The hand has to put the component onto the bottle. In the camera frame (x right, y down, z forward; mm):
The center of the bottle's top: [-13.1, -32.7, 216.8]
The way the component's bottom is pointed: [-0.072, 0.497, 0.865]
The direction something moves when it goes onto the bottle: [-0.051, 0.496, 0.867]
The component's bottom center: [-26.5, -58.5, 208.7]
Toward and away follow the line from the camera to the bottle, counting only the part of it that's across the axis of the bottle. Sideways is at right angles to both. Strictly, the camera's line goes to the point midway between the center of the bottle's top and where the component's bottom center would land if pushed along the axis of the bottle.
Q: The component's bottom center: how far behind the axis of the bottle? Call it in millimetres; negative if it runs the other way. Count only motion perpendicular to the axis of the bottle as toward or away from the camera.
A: 19.4
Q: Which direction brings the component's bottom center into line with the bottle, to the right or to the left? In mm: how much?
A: Right, 12.8 mm
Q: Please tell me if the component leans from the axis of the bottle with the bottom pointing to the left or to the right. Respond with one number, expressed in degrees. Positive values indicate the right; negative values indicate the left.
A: -1.2
